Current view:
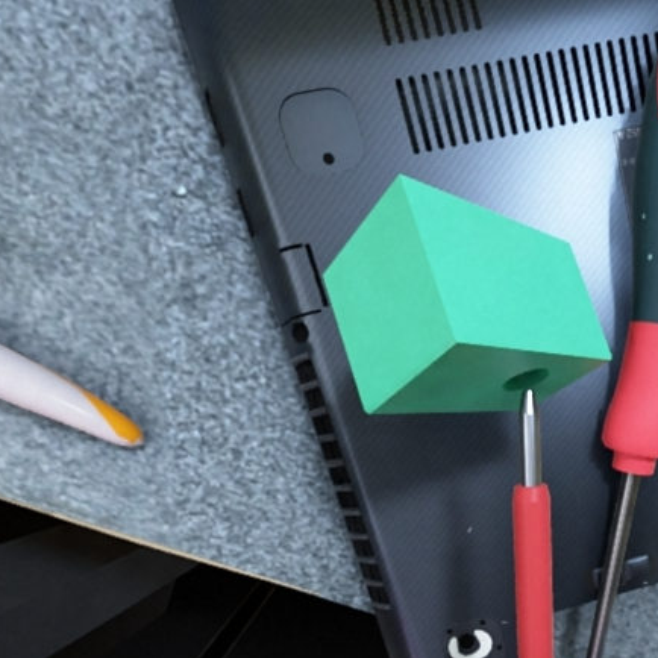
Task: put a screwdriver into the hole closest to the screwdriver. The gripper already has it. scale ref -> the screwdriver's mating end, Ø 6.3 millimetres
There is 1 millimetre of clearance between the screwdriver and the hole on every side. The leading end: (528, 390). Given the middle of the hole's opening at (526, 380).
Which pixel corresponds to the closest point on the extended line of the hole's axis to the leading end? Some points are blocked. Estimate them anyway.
(527, 383)
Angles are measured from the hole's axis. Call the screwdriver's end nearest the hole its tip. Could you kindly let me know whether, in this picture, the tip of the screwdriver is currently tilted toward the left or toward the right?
The tip is tilted toward the right.
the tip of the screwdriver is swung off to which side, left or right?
right
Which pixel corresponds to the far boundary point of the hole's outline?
(528, 387)
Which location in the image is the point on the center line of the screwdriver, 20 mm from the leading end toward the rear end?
(531, 504)
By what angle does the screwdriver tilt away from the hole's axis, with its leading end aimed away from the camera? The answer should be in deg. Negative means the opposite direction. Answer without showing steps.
-16
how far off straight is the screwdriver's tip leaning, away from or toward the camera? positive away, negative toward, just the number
-16°
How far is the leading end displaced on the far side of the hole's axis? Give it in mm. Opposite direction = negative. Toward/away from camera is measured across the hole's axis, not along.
3
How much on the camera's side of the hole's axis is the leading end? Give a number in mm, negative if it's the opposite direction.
-3
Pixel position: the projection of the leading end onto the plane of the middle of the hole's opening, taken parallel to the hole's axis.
(526, 386)
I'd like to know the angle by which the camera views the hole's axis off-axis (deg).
72
